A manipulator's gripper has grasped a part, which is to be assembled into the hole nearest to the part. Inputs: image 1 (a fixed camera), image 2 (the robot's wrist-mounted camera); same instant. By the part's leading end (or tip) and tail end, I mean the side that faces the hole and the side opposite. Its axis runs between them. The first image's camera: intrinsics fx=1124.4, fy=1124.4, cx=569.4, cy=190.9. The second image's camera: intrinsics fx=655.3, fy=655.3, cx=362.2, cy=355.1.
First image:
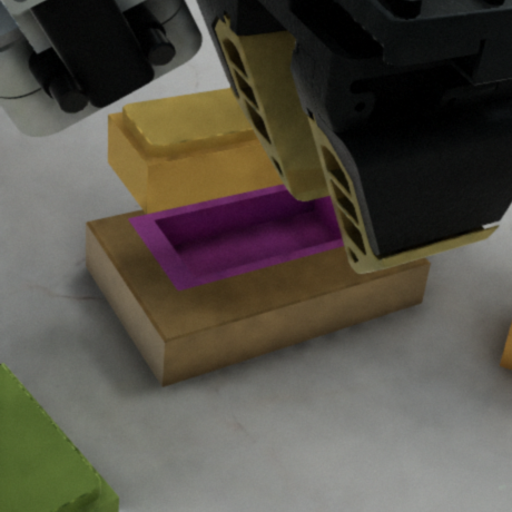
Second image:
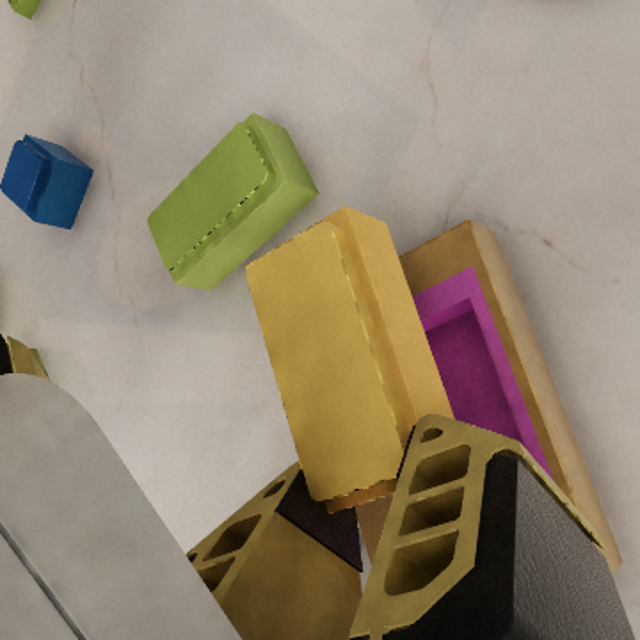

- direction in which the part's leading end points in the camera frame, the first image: [-0.23, 0.81, 0.53]
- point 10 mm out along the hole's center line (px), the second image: (440, 430)
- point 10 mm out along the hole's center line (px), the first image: (263, 205)
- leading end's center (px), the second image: (373, 363)
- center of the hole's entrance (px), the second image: (456, 428)
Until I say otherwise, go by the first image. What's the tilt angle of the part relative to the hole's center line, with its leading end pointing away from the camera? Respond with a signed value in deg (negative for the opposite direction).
-1.3
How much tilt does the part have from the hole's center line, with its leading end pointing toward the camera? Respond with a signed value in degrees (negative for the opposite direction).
1.3
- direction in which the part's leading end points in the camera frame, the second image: [0.52, 0.04, 0.86]
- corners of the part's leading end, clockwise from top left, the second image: (291, 276), (386, 222), (472, 467), (361, 504)
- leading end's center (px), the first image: (218, 169)
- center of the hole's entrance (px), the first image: (260, 226)
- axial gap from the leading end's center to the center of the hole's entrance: 32.0 mm
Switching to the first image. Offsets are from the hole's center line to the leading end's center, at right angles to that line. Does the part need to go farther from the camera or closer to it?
Farther from the camera, by 10.4 mm.
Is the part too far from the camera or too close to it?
Too close to the camera, by 10.4 mm.
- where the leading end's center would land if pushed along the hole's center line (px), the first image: (212, 240)
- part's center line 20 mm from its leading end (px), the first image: (221, 120)
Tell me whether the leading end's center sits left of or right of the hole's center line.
left
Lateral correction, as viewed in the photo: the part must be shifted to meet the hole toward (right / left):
Right
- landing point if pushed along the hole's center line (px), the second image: (430, 366)
